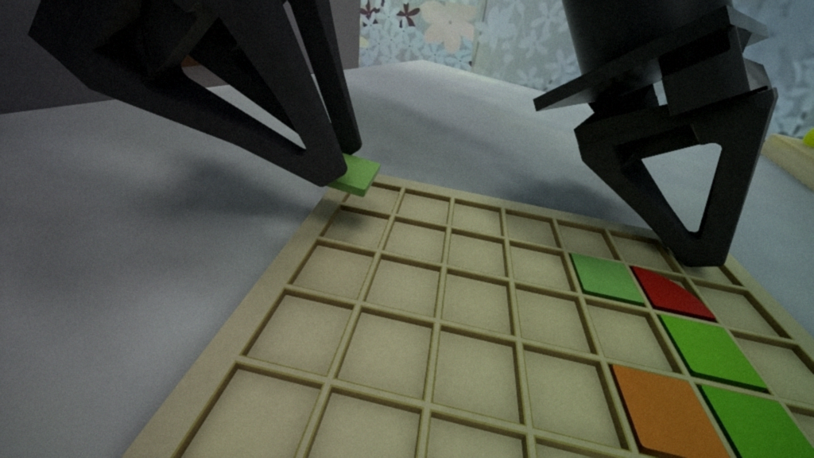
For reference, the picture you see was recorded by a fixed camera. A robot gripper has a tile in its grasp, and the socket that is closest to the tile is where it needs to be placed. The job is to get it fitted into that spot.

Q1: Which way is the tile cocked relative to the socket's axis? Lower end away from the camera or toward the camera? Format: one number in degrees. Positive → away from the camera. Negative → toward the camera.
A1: +2
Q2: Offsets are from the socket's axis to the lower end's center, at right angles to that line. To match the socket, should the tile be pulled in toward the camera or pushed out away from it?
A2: Pulled in
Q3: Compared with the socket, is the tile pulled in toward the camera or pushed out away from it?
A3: Pushed out
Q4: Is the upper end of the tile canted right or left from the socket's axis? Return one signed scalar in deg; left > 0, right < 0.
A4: -6
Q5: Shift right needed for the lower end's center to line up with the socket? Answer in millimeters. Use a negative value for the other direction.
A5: +6.3
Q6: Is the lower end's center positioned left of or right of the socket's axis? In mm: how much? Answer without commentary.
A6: 6.3 mm left
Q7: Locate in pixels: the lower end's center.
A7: [344, 175]
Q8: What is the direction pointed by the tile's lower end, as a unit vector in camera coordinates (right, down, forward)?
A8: [-0.23, 0.76, 0.60]
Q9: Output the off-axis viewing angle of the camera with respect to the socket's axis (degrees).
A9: 53
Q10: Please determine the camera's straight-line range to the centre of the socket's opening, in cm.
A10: 15.3 cm
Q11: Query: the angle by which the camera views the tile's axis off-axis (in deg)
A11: 60
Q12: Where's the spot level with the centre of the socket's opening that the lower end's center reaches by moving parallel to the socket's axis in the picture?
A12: [344, 219]
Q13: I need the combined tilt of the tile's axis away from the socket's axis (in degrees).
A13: 6
